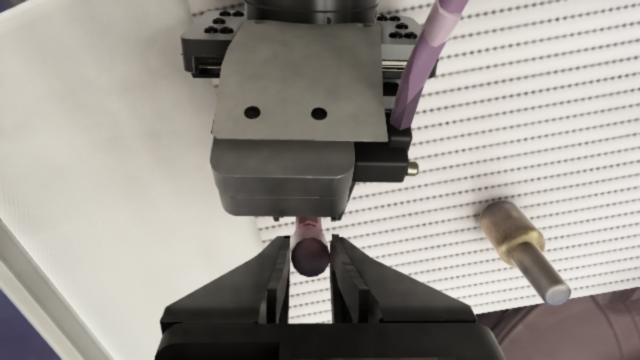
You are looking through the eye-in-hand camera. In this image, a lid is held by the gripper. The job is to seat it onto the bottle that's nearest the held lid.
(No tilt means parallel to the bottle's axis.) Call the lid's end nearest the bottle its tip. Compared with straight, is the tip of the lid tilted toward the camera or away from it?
The tip is tilted 24° away from the camera.
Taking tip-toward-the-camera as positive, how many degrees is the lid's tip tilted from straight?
-24 degrees
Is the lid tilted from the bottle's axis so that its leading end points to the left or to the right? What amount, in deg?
1° left
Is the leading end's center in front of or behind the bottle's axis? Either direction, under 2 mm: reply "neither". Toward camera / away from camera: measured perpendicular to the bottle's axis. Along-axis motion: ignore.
in front
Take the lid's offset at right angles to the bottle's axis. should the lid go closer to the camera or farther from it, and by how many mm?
farther from the camera, 3.0 mm
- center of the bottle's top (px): (308, 232)
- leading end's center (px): (308, 243)
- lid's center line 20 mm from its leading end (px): (309, 251)
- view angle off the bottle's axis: 32°
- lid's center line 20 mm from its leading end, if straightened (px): (309, 271)
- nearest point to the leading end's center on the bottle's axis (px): (309, 249)
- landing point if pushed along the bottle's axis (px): (307, 226)
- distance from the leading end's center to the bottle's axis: 3.0 mm
